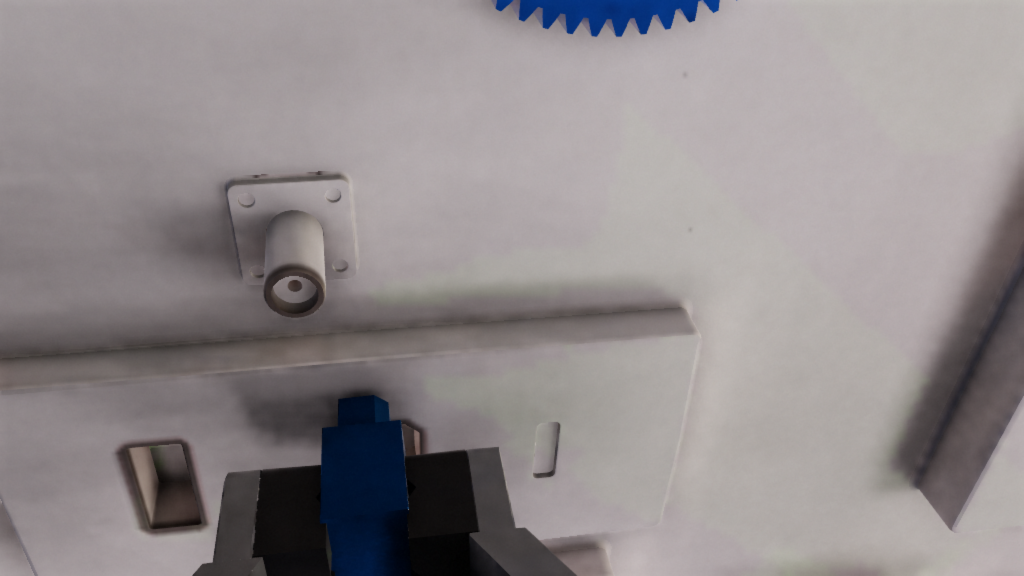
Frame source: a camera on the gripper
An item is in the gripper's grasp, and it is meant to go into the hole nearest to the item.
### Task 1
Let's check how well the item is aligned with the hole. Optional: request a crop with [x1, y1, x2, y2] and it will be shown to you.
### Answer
[150, 166, 560, 576]
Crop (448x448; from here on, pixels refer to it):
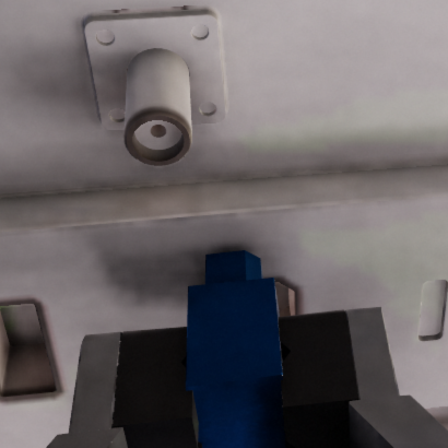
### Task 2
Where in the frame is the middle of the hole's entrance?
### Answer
(260, 328)
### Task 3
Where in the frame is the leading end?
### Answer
(238, 290)
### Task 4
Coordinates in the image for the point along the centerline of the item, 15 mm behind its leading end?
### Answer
(241, 368)
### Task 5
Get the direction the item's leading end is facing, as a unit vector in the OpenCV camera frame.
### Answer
[-0.16, -0.59, 0.79]
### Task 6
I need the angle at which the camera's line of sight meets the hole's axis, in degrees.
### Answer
47.6°
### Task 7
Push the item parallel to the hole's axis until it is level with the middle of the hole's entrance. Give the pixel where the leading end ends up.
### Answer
(238, 283)
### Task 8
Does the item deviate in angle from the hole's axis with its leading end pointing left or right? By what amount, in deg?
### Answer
right, 0.9°
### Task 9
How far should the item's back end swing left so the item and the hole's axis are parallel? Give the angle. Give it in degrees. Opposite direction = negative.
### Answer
-0.9
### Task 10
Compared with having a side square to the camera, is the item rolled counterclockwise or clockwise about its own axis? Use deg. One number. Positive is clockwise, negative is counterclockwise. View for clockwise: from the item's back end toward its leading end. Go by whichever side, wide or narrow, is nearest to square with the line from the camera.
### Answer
-4.7
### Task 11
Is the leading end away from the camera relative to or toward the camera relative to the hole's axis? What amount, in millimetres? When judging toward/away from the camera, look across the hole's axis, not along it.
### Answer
toward, 10 mm
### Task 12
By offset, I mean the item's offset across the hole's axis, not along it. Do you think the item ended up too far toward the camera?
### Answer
Yes
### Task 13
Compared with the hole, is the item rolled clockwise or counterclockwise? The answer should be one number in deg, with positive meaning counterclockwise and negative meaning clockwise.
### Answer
3.1
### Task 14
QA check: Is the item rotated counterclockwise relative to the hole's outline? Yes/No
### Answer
Yes
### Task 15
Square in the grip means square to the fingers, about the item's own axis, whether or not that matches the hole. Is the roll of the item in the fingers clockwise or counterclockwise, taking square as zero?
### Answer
counterclockwise
